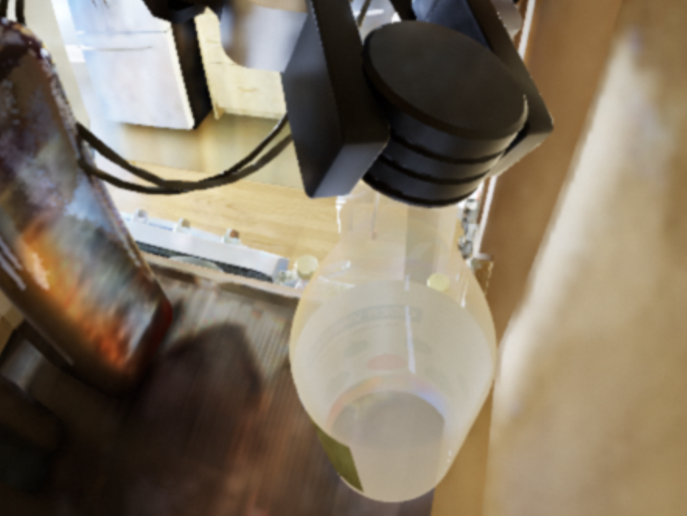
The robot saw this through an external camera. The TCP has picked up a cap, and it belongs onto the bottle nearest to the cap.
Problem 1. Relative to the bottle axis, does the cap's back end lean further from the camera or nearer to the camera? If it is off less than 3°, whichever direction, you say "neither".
nearer

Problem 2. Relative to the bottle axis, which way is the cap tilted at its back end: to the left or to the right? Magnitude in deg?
18° right

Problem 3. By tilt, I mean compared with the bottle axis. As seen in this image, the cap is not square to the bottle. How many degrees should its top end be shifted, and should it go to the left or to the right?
18 degrees, to the left

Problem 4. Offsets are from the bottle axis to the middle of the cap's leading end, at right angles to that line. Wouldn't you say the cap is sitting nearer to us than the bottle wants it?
No

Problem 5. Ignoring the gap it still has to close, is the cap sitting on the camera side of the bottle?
No
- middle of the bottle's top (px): [397, 200]
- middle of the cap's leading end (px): [411, 143]
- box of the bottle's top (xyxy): [336, 160, 458, 248]
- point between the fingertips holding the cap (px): [437, 162]
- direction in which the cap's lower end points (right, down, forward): [-0.38, 0.61, 0.70]
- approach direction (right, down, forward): [-0.08, 0.72, 0.69]
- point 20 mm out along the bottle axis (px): [401, 121]

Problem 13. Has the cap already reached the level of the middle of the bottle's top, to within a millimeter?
no
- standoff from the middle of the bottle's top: 14.3 mm
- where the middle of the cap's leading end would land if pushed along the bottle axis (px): [408, 197]
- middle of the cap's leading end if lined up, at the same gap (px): [400, 146]
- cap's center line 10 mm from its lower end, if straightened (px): [414, 98]
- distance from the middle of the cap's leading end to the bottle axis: 2.3 mm
